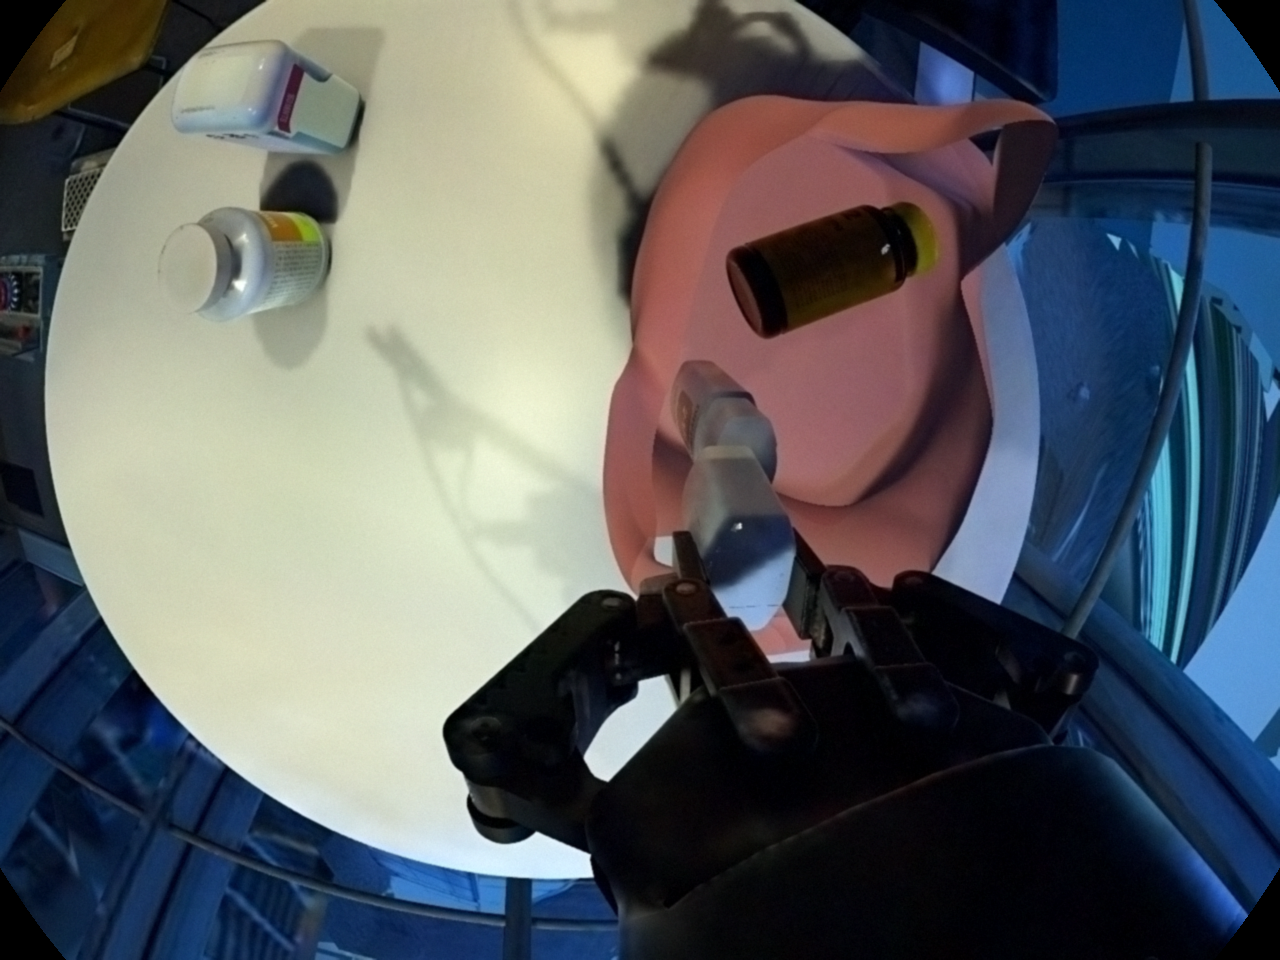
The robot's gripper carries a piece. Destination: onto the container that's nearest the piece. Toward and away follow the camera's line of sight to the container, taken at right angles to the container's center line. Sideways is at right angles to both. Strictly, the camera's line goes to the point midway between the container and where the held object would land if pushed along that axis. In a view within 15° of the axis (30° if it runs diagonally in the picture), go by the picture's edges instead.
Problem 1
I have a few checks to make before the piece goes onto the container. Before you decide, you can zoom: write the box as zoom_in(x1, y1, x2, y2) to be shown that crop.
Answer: zoom_in(540, 320, 820, 600)
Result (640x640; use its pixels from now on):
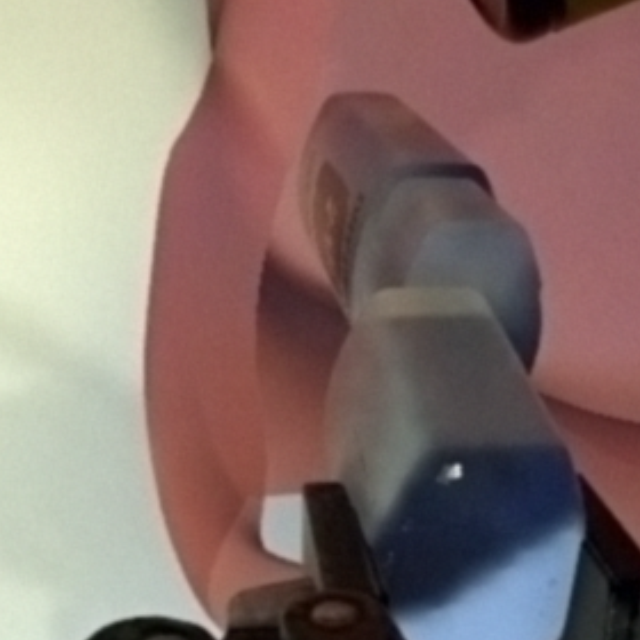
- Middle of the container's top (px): (468,337)
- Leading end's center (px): (414,415)
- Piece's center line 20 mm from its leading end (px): (438,487)
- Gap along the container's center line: 8.7 mm
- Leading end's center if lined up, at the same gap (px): (483,358)
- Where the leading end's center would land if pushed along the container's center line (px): (403,392)
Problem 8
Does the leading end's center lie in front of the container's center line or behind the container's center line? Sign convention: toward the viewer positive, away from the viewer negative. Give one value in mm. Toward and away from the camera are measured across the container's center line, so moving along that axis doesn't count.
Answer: -2.5
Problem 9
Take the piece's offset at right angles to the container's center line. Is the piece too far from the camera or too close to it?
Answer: Too far from the camera, by 2.5 mm.
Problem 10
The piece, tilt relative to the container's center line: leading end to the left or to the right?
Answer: Right
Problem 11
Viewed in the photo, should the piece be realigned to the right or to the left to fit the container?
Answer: Right
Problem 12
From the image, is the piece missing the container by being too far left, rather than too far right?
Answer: Yes
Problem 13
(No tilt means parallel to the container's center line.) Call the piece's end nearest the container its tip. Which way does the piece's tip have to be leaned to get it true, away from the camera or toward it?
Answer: Away
